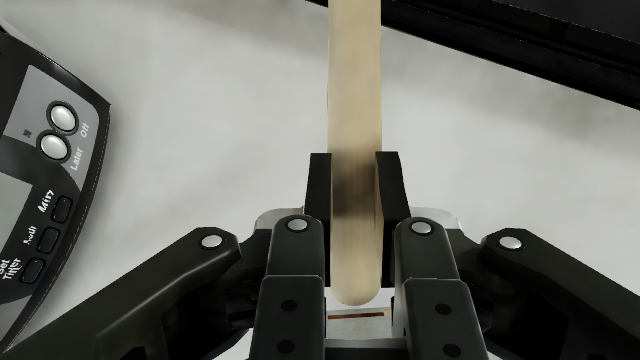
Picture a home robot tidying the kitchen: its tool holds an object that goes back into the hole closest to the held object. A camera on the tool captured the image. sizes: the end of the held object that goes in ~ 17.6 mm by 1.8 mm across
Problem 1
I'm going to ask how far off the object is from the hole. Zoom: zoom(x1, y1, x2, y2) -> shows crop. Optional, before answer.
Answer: zoom(230, 140, 430, 340)
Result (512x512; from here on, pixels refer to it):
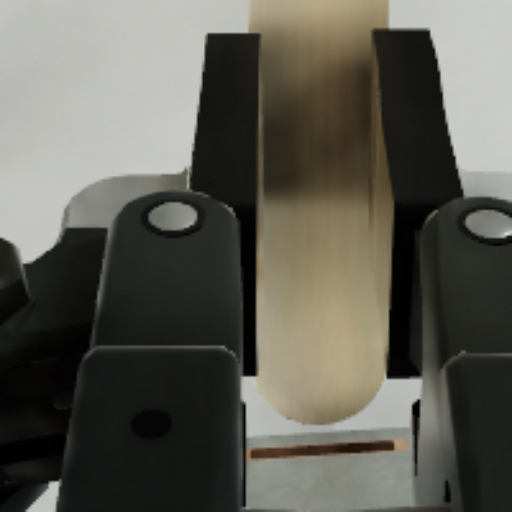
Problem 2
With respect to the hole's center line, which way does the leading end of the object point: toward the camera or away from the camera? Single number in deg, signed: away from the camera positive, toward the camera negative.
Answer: +1
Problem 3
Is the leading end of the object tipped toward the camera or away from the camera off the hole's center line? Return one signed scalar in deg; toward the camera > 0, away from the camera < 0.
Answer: -1
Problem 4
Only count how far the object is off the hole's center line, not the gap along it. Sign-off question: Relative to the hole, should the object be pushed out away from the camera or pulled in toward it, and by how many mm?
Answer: In toward the camera, 5.2 mm
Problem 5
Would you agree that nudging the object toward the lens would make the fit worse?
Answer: No
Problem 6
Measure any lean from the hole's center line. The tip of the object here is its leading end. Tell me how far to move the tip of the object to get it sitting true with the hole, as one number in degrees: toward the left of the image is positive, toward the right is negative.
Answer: -4°
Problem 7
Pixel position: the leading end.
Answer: (317, 422)
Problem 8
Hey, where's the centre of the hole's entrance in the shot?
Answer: (321, 450)
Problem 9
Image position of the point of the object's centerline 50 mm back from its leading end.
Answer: (318, 51)
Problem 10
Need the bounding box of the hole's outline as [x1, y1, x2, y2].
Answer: [249, 440, 395, 459]
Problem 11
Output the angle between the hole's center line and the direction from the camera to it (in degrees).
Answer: 61 deg
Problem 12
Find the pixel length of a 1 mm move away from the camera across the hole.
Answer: 3.9
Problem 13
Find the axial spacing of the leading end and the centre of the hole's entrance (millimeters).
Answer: 1.1 mm
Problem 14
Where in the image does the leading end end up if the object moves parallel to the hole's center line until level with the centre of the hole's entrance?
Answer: (318, 430)
